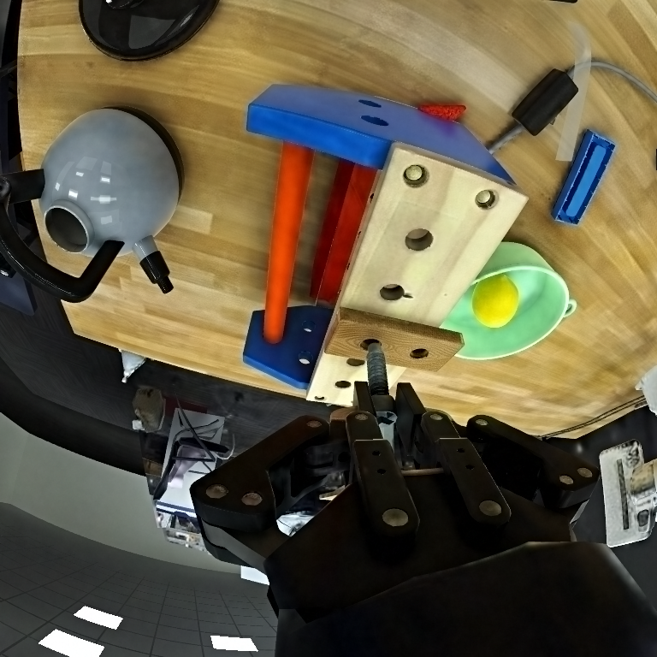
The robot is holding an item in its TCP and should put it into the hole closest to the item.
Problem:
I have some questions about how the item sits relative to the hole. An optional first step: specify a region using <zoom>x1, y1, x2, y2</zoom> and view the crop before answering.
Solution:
<zoom>330, 290, 440, 400</zoom>
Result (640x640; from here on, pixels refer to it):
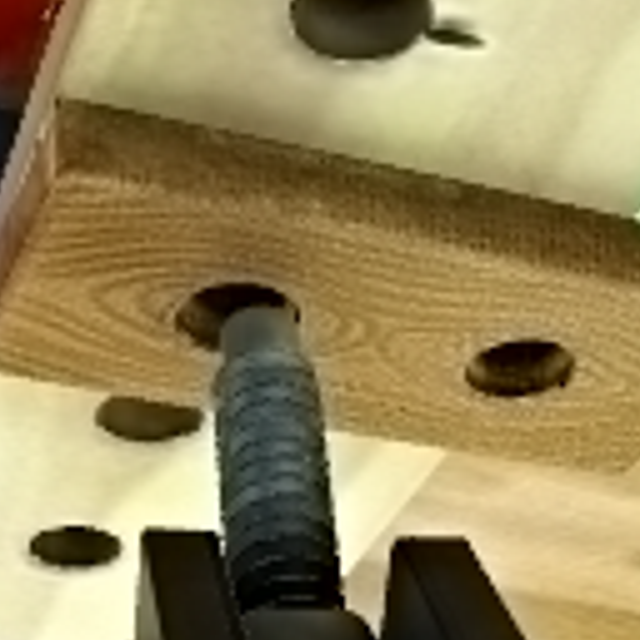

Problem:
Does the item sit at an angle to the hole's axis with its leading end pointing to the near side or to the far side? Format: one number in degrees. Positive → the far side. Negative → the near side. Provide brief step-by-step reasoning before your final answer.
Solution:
Leading end at (259, 329)
30 mm back along its center line: (281, 554)
If it were straight, that would be at (269, 581)
The difference has a component of 22.5 px to the near side
At about 4.46 px/mm, that's 22.5 / 4.46 = 5.0 mm
Its rear end leans asin(5.0 / 30) = 10° that way, so its leading end points to the far side
Final answer: 10

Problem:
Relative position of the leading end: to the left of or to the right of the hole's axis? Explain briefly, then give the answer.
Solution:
Leading end at (259, 329), hole at (236, 319)
Gap along the axis ≈ 6.3 mm
Pushed straight in, it lands at (257, 281)
Its miss has a component of 22.4 px right
Scale that way ≈ 9.05 px/mm
Offset = 22.4 / 9.05 = 2.5 mm
Final answer: right

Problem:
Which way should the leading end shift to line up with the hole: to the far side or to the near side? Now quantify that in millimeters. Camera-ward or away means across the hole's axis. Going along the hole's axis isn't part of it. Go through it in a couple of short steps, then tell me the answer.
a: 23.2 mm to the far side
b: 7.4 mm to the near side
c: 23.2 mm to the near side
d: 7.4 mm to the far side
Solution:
Leading end at (259, 329), hole at (236, 319)
Gap along the axis ≈ 6.3 mm
Pushed straight in, it lands at (257, 281)
Its miss has a component of 37.4 px to the near side
Scale that way ≈ 5.07 px/mm
Offset = 37.4 / 5.07 = 7.4 mm
Final answer: d

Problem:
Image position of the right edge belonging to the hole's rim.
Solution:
(296, 316)

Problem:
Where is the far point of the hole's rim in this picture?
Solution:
(238, 351)

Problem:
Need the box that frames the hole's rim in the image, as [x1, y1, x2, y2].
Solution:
[177, 286, 295, 351]

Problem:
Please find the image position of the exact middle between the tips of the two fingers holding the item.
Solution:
(294, 634)

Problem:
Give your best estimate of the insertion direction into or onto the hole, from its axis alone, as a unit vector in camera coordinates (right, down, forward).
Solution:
[0.04, -0.80, 0.60]

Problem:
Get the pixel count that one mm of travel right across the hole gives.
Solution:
8.9

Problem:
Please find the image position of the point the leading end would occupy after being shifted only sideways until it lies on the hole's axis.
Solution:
(238, 367)
